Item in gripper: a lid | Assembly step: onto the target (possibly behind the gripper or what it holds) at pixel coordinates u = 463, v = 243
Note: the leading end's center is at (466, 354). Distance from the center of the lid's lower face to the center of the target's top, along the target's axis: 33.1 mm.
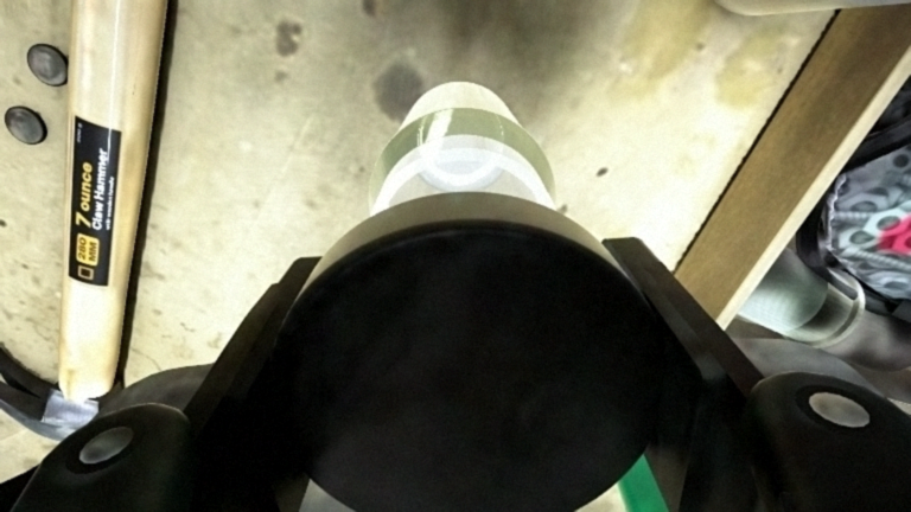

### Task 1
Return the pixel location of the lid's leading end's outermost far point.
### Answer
(471, 474)
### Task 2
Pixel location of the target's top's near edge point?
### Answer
(460, 146)
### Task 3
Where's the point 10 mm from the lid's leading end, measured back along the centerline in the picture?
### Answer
(469, 403)
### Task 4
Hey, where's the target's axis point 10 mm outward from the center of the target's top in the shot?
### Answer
(464, 265)
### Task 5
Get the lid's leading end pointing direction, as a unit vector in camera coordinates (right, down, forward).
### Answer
[-0.01, -0.41, 0.91]
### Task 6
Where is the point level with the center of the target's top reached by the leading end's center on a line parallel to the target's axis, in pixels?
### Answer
(462, 255)
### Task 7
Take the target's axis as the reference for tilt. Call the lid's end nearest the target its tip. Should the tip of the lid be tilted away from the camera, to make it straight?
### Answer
No
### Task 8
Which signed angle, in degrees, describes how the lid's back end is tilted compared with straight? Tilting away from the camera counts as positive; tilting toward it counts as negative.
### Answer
-1.8°
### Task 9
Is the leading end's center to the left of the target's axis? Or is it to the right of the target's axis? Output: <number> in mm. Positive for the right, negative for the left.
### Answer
-0.3
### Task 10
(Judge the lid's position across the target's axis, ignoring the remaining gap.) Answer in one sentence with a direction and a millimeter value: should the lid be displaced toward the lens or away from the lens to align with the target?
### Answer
It should be displaced 2.7 mm toward the lens.
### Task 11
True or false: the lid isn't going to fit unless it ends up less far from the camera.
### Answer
True
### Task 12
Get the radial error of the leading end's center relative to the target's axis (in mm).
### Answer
2.7 mm
